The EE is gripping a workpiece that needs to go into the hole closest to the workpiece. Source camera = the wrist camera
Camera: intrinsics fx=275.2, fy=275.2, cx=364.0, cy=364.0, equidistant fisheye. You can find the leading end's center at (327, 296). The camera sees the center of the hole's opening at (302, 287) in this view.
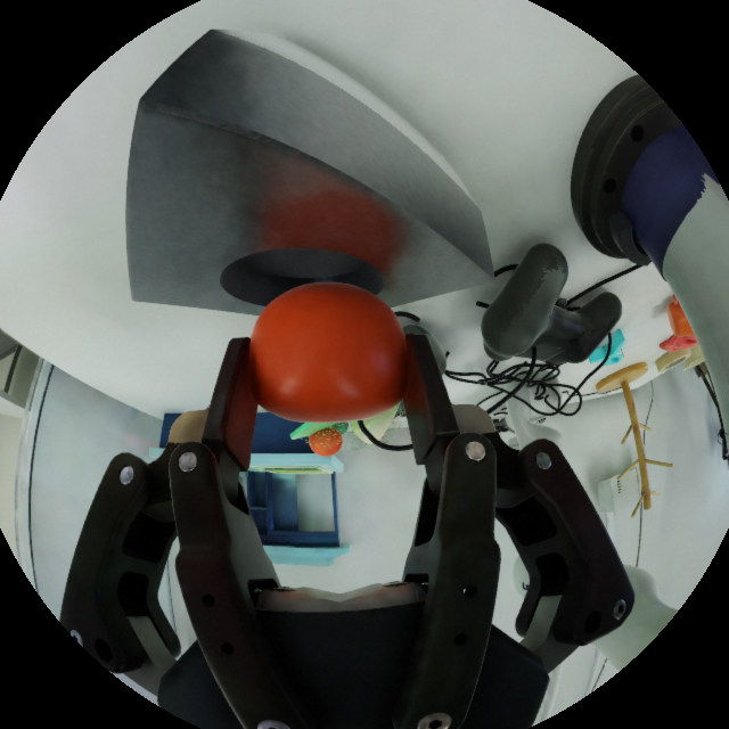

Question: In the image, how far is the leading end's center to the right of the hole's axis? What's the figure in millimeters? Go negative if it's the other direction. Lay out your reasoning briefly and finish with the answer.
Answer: Leading end at (327, 296), hole at (302, 287)
Gap along the axis ≈ 0.7 mm
Pushed straight in, it lands at (327, 294)
Its miss has a component of 25.0 px right
Scale that way ≈ 2.81 px/mm
Offset = 25.0 / 2.81 = 8.9 mm
Final answer: 8.9
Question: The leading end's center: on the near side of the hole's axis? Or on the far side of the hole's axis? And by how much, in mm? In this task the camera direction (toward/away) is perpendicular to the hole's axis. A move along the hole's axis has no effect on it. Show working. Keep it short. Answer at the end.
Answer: Leading end at (327, 296), hole at (302, 287)
Gap along the axis ≈ 0.7 mm
Pushed straight in, it lands at (327, 294)
Its miss has a component of 7.6 px to the far side
Scale that way ≈ 0.96 px/mm
Offset = 7.6 / 0.96 = 7.9 mm
Final answer: Far side, 7.9 mm
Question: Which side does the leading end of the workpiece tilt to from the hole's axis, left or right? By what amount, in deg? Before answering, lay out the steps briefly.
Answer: Leading end at (327, 296)
30 mm back along its center line: (328, 378)
If it were straight, that would be at (327, 378)
The difference has a component of 0.7 px right
At about 2.82 px/mm, that's 0.7 / 2.82 = 0.2 mm
Its tail end leans asin(0.2 / 30) = 0° that way
Final answer: 0 degrees
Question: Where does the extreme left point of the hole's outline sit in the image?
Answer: (223, 289)
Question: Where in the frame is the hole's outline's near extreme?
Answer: (298, 247)
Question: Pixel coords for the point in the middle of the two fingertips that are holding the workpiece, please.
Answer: (328, 350)
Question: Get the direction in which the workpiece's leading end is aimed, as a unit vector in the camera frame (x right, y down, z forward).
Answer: [-0.03, -1.00, 0.07]
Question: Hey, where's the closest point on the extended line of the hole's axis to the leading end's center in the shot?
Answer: (302, 288)
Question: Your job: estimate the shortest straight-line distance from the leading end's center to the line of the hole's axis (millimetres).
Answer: 11.9 mm
